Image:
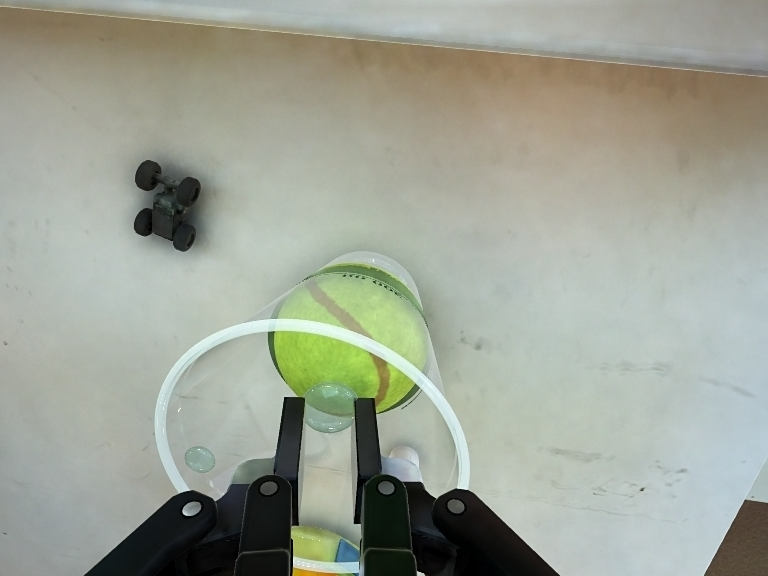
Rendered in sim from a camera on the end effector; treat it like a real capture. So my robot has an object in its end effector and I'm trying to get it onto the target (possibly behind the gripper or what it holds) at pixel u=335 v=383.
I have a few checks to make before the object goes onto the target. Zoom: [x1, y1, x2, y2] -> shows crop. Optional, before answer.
[290, 330, 390, 430]
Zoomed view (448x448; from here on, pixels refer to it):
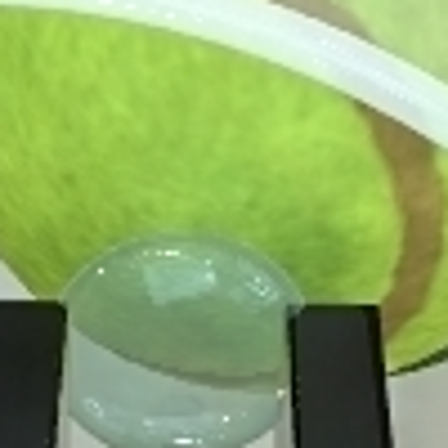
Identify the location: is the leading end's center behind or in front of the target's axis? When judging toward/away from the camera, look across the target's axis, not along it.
Behind
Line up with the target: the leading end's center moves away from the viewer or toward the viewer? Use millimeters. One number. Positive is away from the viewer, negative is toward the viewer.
-2.1
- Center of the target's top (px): (204, 241)
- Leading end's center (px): (180, 324)
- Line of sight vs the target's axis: 38°
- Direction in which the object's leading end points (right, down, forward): [-0.08, -0.42, 0.90]
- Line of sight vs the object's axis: 38°
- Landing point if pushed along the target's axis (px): (202, 263)
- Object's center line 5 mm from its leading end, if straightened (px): (166, 364)
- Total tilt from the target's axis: 12°
